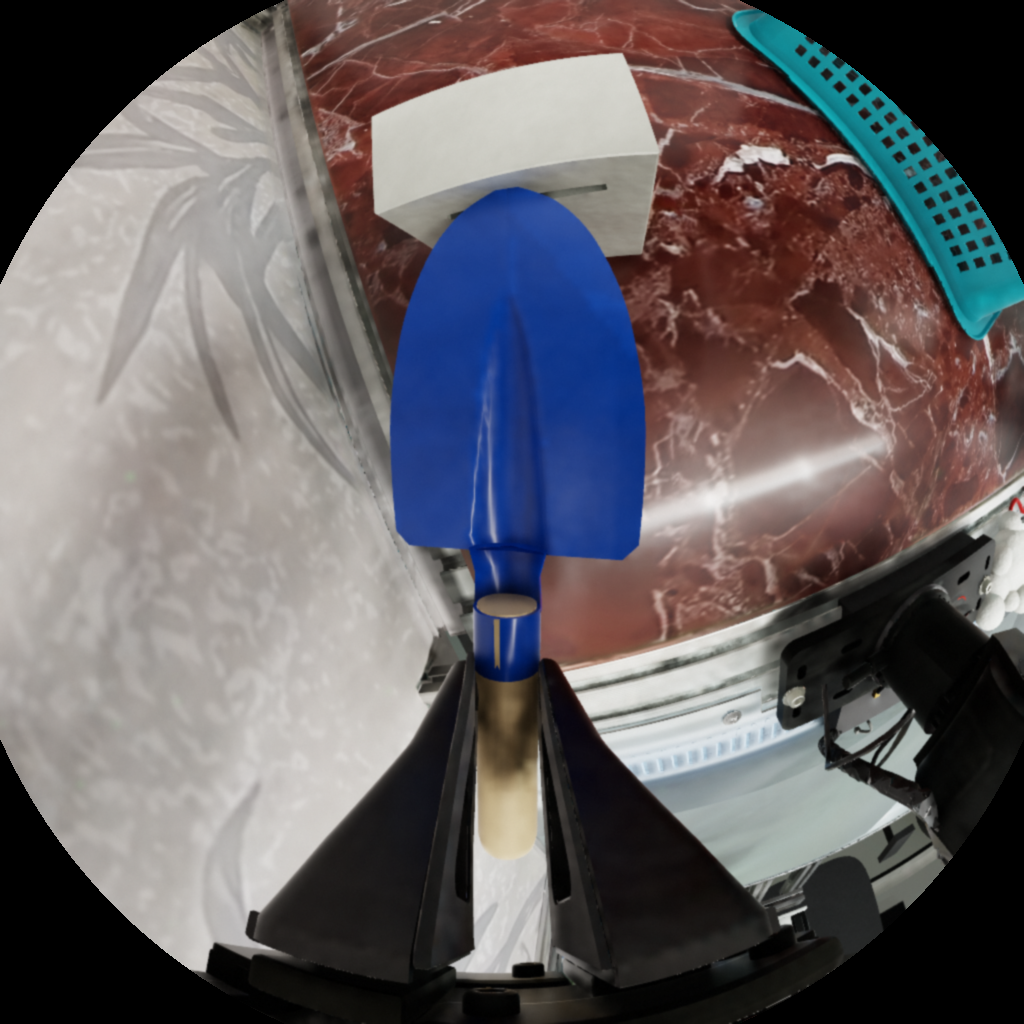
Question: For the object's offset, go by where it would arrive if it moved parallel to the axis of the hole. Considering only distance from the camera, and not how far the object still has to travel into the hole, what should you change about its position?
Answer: Move it farther from the camera
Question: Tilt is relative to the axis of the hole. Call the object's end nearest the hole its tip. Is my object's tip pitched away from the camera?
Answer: Yes.
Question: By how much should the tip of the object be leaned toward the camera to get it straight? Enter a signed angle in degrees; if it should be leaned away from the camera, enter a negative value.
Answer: 6.9°
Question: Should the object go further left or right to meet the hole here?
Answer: right
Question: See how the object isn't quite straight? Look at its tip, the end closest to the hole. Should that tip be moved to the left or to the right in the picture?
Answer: Left
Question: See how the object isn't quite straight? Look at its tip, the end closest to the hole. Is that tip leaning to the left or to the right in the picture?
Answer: Right
